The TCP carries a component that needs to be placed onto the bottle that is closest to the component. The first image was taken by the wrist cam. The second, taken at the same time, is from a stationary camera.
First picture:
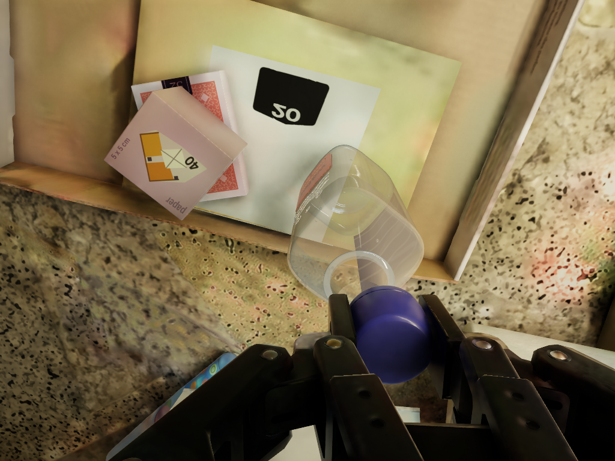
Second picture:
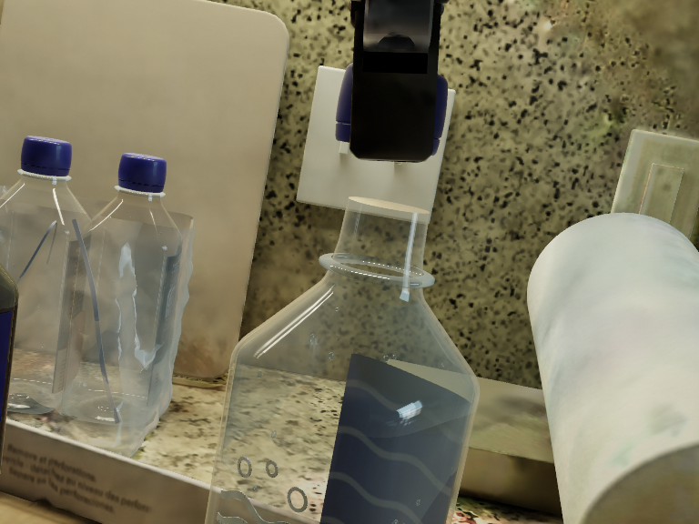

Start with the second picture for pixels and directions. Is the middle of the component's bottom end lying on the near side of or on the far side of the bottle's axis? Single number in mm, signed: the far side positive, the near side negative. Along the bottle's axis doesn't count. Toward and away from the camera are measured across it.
+7
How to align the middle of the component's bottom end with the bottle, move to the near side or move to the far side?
Near side
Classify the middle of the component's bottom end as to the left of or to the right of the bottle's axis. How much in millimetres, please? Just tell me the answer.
4 mm left
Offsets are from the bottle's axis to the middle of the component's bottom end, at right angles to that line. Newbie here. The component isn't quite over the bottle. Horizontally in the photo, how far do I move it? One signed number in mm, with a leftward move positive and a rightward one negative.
-4 mm
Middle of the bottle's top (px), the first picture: x=361, y=305
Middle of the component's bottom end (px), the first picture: x=382, y=317
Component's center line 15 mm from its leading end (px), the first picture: x=389, y=340
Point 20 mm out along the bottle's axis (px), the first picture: x=365, y=333
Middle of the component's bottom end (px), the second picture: x=385, y=148
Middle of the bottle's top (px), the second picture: x=389, y=204
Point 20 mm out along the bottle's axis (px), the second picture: x=402, y=133
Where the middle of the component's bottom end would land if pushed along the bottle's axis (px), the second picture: x=375, y=200
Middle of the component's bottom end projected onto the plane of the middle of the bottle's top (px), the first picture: x=378, y=297
